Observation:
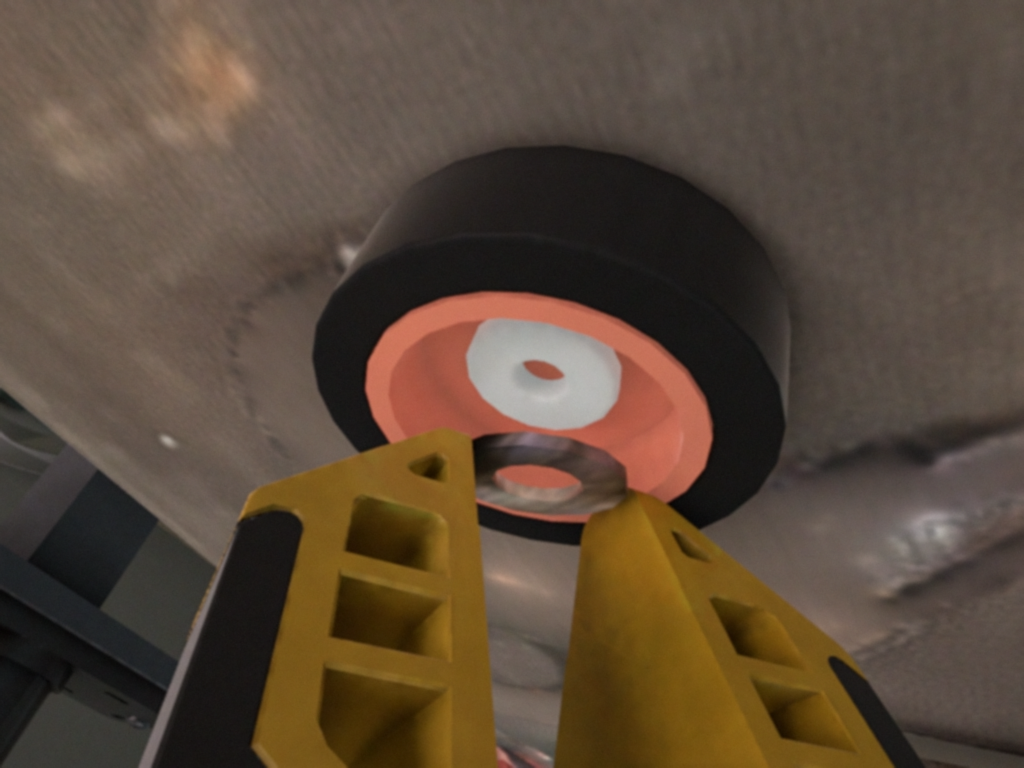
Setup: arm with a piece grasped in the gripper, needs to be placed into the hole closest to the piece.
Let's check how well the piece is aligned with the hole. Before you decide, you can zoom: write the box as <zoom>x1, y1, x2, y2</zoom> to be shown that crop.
<zoom>200, 60, 790, 650</zoom>
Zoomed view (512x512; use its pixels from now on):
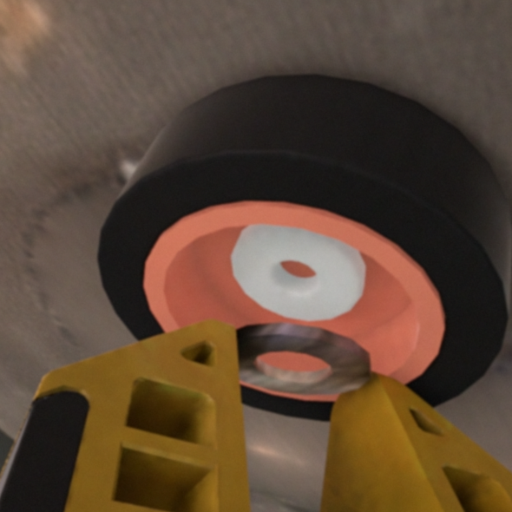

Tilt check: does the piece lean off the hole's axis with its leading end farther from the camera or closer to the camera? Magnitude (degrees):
9.7° closer

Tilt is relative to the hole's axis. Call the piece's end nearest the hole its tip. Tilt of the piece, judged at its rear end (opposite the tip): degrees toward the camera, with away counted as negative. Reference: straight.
-9.7°

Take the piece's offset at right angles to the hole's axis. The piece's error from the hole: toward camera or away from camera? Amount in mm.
Away from camera, 4.3 mm.

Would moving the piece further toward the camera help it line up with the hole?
Yes
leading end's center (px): (294, 356)
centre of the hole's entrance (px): (284, 317)
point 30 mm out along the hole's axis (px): (230, 481)
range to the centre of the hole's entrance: 10.9 cm
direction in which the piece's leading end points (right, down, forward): [0.13, -0.86, 0.49]
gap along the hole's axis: 4.1 mm
